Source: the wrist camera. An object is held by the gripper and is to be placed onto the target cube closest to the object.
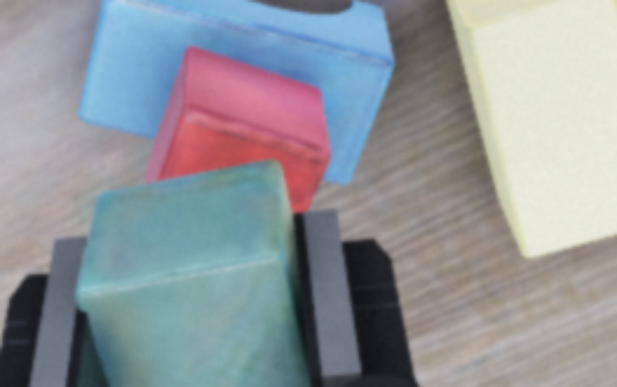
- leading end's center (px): [207, 248]
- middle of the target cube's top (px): [233, 198]
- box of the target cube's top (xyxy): [136, 109, 335, 278]
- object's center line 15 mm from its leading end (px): [205, 300]
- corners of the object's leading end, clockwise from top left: [93, 190], [280, 153], [313, 302], [141, 333]
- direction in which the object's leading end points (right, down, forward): [0.03, -0.60, 0.80]
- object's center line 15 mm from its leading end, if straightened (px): [206, 301]
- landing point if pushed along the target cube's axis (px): [207, 170]
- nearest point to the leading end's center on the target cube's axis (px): [236, 278]
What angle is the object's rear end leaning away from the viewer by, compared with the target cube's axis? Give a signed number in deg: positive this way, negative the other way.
0
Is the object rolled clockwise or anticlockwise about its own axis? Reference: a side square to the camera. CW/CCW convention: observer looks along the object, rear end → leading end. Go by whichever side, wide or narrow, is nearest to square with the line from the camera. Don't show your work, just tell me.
anticlockwise
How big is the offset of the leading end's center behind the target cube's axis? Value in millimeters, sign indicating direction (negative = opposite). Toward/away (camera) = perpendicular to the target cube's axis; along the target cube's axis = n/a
-6
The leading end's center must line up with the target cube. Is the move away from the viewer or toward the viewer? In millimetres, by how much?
6 mm away
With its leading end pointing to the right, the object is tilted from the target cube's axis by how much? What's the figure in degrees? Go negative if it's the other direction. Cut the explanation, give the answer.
1
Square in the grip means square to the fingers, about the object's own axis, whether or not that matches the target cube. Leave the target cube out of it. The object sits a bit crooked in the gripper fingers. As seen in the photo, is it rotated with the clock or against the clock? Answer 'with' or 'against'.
against
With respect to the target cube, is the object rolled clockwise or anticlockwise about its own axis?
anticlockwise
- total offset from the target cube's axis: 8 mm
